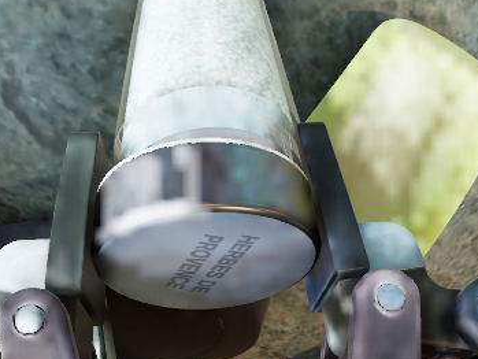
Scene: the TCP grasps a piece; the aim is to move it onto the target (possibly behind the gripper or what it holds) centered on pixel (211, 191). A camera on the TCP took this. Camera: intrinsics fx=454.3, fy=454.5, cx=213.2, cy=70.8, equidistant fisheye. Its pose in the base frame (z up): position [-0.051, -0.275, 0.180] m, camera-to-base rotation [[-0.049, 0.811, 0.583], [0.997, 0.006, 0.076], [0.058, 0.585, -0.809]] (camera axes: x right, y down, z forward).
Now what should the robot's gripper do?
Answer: Swing the piece's rear end 3° to the near side, pivoting on its leading end. Move the piece 2 mm right. Then guide it straight on.

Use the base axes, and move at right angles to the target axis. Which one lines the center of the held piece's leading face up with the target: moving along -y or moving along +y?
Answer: +y

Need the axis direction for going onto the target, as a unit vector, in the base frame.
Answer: [0.00, 0.00, -1.00]

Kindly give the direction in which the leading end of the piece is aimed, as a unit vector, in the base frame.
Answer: [-0.06, 0.00, -1.00]

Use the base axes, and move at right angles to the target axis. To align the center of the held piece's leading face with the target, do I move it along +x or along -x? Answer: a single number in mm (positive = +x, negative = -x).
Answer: 0

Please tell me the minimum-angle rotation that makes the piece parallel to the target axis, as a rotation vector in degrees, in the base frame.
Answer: [0, -3, 0]
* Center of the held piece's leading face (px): (203, 208)
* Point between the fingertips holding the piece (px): (199, 148)
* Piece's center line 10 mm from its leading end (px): (205, 250)
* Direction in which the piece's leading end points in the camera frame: [-0.05, -0.63, 0.77]
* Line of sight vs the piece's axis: 57°
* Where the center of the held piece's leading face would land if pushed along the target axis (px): (202, 192)
